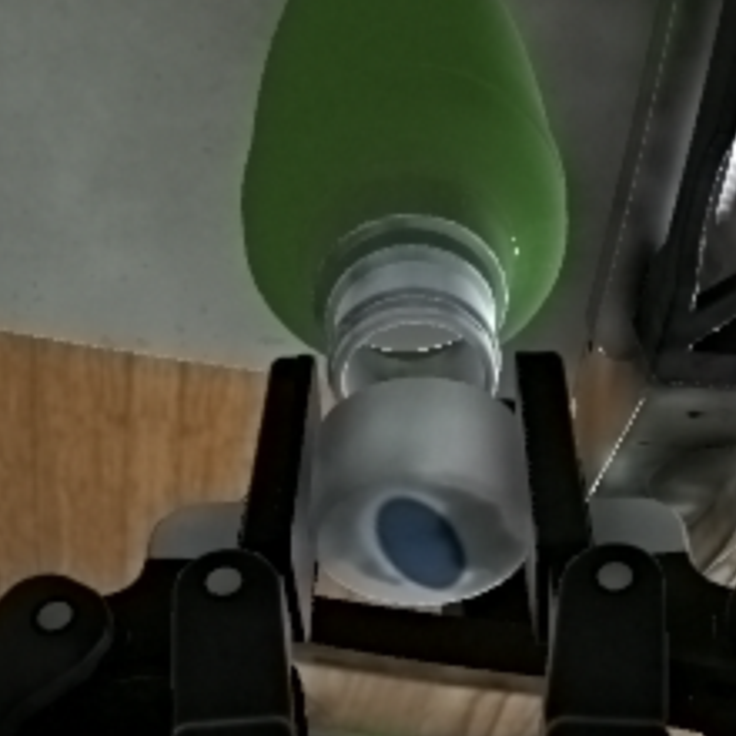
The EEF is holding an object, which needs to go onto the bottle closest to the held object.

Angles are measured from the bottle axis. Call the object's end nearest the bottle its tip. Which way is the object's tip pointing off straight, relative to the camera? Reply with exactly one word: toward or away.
toward
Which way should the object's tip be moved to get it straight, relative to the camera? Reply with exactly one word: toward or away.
away
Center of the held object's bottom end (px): (420, 452)
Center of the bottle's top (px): (414, 383)
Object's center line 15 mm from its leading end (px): (420, 534)
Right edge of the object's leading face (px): (526, 448)
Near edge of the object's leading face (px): (416, 376)
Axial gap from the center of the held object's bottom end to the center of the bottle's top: 18 mm
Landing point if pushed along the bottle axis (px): (416, 380)
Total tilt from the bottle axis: 9°
